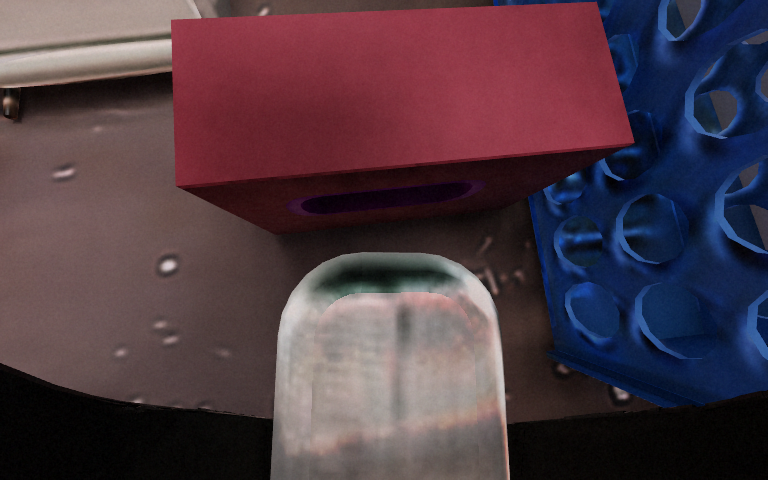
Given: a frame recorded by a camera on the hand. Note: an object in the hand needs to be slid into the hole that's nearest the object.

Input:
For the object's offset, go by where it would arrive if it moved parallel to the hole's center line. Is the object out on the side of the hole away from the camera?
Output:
No

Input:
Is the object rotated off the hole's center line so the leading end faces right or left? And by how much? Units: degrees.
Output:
right, 8°

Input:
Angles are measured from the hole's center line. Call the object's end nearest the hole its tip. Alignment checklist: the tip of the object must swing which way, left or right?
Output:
left
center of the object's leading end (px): x=391, y=253
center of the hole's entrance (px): x=387, y=199
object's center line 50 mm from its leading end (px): x=391, y=437
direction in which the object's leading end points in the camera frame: [0.00, -0.99, 0.13]
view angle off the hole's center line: 74°
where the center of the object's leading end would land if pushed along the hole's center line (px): x=381, y=185
